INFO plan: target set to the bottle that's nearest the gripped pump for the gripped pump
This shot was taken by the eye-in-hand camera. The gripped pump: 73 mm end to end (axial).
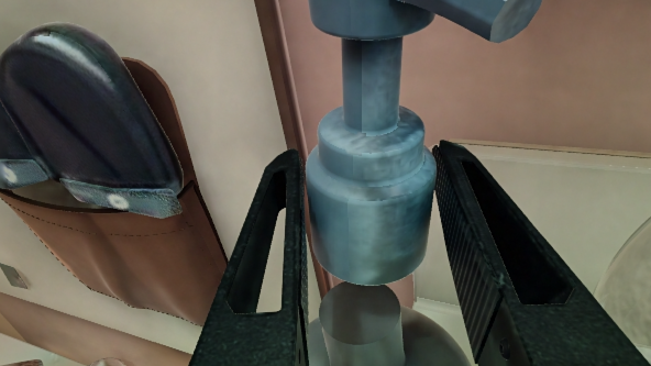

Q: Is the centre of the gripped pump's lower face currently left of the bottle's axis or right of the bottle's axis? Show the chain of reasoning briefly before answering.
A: Bottom at [368, 243], bottle at [359, 309]
Gap along the axis ≈ 23.5 mm
Pushed straight on, it lands at [375, 300]
Its miss has a component of 17.4 px right
Scale that way ≈ 3.45 px/mm
Offset = 17.4 / 3.45 = 5.0 mm
=> Right

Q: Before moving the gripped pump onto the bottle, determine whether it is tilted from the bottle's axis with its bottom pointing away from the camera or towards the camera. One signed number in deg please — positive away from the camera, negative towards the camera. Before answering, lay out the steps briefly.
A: If it were straight, the gripped pump would be seen about 46° from end-on
It's seen about 46° from end-on
Its back end leans 46 - 46 = 0°
=> 0

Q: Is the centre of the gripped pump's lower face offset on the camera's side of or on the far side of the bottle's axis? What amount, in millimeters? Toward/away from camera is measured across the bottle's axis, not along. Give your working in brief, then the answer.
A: Bottom at [368, 243], bottle at [359, 309]
Gap along the axis ≈ 23.5 mm
Pushed straight on, it lands at [375, 300]
Its miss has a component of 6.5 px away from the camera
Scale that way ≈ 2.76 px/mm
Offset = 6.5 / 2.76 = 2.4 mm
=> Far side, 2.4 mm

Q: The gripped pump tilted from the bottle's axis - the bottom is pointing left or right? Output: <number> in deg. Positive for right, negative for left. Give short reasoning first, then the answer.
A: Bottom at [368, 243]
50 mm back along its center line: [371, 58]
If it were straight, that would be at [346, 60]
The difference has a component of 24.6 px right
At about 5.17 px/mm, that's 24.6 / 5.17 = 4.8 mm
Its back end leans asin(4.8 / 50) = 6° that way, so its bottom points left
=> -6
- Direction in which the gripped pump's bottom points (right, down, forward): [0.06, 0.78, 0.62]
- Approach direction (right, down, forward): [0.16, 0.78, 0.61]
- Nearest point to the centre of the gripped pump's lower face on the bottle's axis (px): [350, 252]
